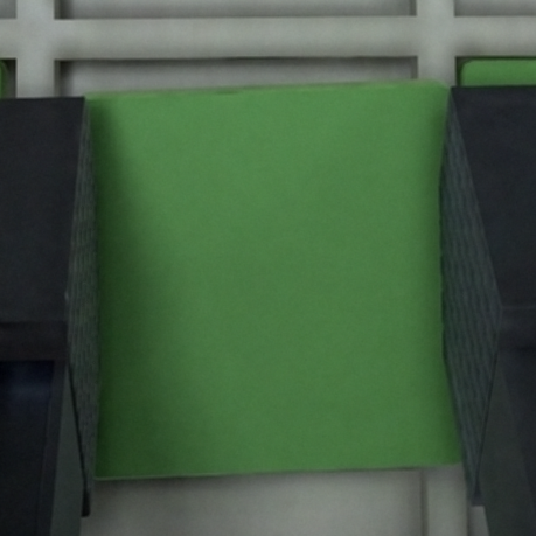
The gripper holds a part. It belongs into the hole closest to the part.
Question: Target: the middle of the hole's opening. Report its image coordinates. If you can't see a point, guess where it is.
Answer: (237, 241)

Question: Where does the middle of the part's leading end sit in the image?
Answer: (267, 269)

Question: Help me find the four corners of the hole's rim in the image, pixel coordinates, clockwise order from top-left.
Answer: (52, 57), (419, 54), (427, 430), (51, 434)

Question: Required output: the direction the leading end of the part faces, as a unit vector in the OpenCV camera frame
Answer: [-0.01, -0.01, 1.00]

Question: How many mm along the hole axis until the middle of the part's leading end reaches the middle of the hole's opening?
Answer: Hard to tell when looking along the axis: probably 0 to 6 mm. A side view would help.

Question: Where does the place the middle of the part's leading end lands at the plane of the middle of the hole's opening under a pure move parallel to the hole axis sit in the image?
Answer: (265, 264)

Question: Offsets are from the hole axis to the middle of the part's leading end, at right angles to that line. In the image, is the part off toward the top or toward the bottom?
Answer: Bottom

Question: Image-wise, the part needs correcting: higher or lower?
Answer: Higher

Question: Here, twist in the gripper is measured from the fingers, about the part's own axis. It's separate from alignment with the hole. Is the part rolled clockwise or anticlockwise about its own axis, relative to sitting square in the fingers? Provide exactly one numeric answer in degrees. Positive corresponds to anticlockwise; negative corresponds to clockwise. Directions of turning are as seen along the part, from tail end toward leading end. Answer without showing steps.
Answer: 1

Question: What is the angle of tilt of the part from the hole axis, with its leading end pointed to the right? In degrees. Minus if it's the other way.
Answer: 0

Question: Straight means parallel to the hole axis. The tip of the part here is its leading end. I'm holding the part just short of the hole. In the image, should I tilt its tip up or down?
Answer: Down

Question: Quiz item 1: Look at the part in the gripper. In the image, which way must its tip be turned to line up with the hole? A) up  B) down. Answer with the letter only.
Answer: B

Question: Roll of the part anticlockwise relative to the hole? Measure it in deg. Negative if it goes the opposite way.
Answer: 2
